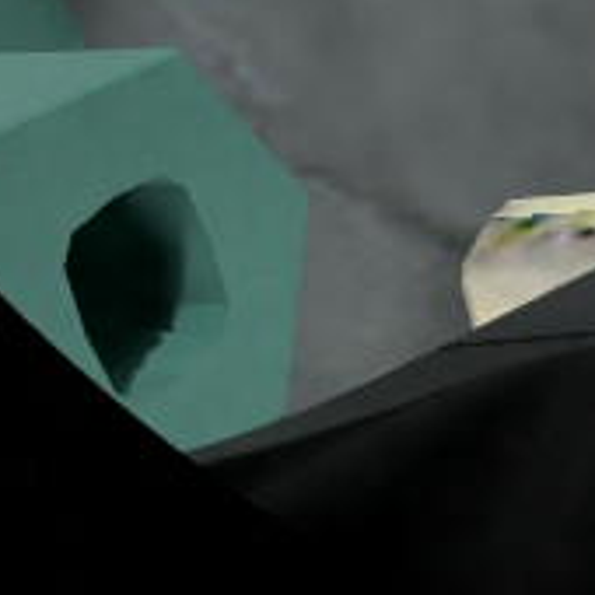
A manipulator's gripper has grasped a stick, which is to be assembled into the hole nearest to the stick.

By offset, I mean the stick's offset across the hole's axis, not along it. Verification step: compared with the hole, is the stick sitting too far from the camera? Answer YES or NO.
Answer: YES

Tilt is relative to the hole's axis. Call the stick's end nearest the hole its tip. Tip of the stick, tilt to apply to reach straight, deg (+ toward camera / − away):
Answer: -9°

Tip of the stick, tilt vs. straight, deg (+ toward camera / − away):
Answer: 9°

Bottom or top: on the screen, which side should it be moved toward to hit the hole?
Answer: bottom

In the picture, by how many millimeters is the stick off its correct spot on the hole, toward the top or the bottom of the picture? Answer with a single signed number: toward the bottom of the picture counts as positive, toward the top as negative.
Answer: -1 mm

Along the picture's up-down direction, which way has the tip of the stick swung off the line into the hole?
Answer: Downward

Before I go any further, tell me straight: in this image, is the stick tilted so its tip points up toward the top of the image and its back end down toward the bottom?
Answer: No
